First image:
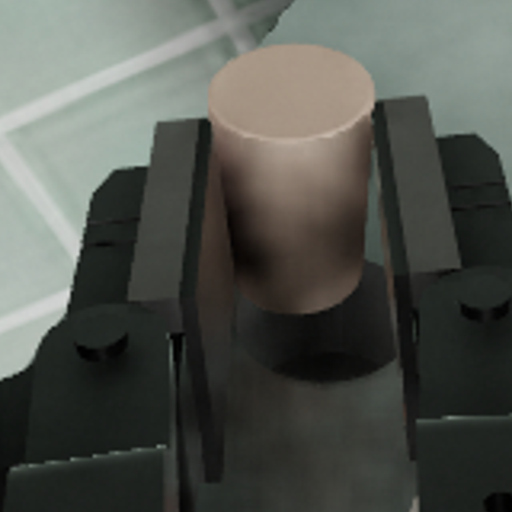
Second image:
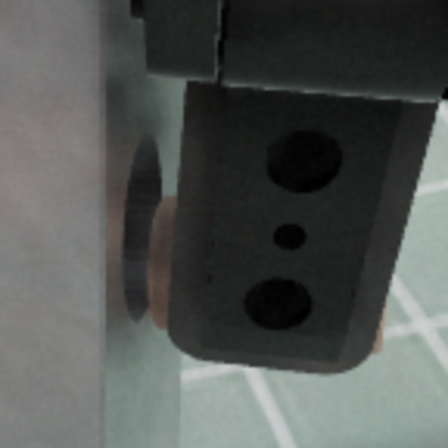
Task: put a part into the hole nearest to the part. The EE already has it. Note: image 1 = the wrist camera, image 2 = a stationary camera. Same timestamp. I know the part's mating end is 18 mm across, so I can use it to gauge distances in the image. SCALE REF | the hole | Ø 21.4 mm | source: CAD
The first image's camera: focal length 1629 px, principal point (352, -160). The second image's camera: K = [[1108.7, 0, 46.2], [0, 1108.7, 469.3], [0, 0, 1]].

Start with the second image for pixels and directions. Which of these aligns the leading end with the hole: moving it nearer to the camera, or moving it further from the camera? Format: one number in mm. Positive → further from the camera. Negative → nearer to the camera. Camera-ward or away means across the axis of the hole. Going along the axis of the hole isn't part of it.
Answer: -6.7
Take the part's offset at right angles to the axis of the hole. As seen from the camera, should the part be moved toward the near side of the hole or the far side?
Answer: near
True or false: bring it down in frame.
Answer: False
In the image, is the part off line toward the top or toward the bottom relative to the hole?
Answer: Toward the bottom
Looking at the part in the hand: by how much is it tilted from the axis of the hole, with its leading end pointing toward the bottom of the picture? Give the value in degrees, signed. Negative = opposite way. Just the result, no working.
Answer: 1
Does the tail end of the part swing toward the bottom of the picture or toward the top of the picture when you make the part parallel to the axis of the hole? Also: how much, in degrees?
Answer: 1° down
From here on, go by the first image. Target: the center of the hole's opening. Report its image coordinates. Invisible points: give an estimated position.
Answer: (326, 315)
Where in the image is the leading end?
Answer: (297, 270)
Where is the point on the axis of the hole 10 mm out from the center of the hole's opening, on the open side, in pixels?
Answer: (324, 248)
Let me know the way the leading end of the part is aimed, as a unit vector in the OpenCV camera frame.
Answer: [0.01, 0.89, 0.46]
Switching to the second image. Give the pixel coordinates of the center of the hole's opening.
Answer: (143, 229)
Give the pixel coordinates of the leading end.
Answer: (159, 262)
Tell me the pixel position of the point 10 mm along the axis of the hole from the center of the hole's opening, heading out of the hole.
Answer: (229, 233)
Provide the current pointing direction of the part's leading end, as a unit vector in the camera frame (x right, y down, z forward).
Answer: [-0.96, -0.09, 0.28]
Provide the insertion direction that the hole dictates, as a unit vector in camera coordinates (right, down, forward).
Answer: [-0.96, -0.11, 0.27]
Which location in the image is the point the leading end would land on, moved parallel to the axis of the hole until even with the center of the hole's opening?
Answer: (152, 262)
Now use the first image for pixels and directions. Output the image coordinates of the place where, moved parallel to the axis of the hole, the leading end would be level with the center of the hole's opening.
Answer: (297, 275)
